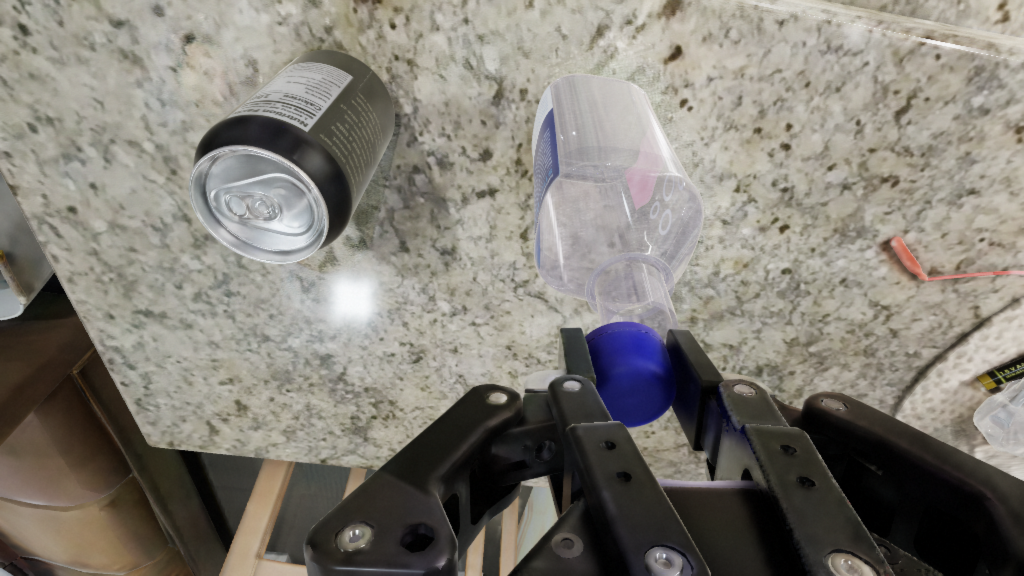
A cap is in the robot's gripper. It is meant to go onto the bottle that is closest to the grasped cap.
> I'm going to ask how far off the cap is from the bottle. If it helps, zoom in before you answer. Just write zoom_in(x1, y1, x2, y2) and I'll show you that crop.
zoom_in(530, 270, 710, 450)
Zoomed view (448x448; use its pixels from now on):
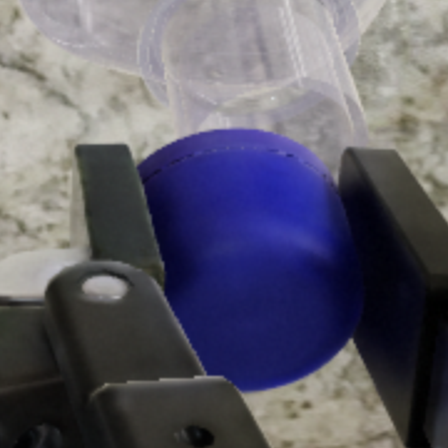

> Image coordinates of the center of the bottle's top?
(272, 146)

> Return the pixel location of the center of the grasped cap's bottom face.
(224, 215)

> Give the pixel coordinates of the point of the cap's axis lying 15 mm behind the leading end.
(242, 295)

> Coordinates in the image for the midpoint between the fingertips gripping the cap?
(224, 211)

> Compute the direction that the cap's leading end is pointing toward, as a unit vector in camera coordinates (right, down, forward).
[0.02, -0.56, 0.83]

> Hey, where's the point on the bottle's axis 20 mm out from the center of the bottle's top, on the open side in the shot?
(300, 260)

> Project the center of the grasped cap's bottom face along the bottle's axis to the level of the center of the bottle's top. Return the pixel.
(218, 187)

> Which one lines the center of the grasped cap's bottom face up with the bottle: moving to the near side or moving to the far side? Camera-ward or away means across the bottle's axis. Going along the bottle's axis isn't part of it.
Near side

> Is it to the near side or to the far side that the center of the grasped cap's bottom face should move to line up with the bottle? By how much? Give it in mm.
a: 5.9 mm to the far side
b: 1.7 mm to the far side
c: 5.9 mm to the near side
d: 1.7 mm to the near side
c

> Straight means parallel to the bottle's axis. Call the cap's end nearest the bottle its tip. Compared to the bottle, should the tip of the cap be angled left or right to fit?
Right.

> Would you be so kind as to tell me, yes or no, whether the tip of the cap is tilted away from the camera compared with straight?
Yes

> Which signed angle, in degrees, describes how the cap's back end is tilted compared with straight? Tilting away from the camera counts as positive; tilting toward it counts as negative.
-5°
